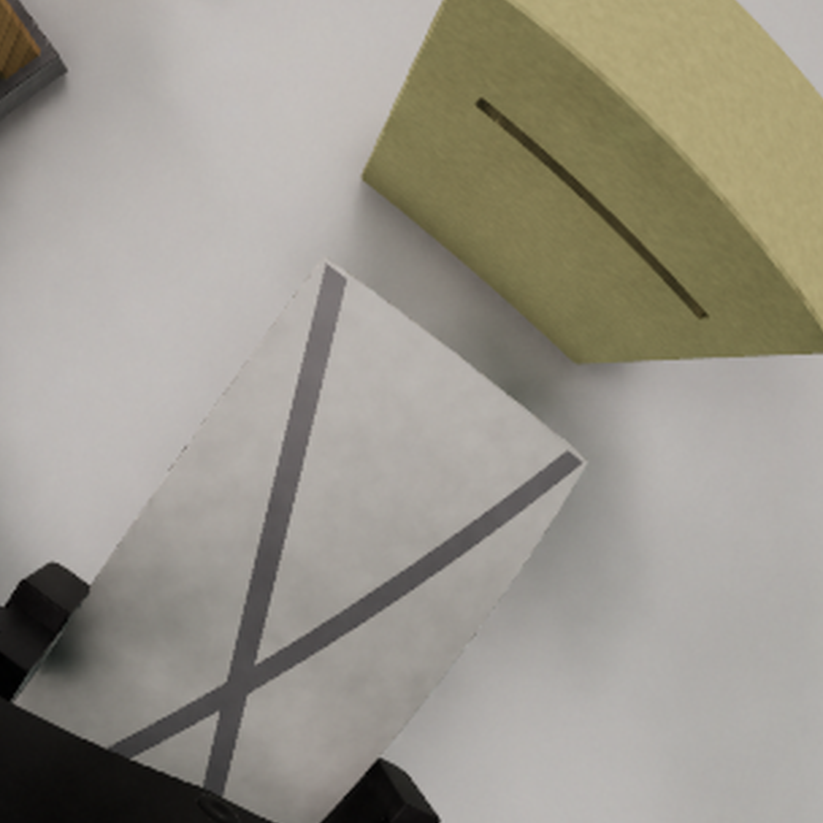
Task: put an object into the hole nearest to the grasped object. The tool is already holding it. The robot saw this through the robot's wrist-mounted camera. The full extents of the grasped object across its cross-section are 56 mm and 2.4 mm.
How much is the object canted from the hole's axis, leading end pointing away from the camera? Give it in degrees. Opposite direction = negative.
+3
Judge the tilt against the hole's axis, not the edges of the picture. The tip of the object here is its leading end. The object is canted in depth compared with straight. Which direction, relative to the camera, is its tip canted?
Away from the camera
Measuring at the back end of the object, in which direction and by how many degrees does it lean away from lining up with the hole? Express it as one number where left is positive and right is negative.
-4°
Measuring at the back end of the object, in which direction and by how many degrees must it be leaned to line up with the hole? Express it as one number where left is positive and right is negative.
+4°
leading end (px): (465, 363)
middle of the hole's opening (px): (601, 210)
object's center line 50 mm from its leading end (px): (283, 623)
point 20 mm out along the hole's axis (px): (542, 294)
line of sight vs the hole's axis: 59 degrees
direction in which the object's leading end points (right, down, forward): [0.58, -0.81, 0.08]
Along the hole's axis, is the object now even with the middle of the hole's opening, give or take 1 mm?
no
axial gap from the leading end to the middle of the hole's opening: 37.2 mm
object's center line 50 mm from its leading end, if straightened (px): (268, 607)
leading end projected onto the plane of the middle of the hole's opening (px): (586, 198)
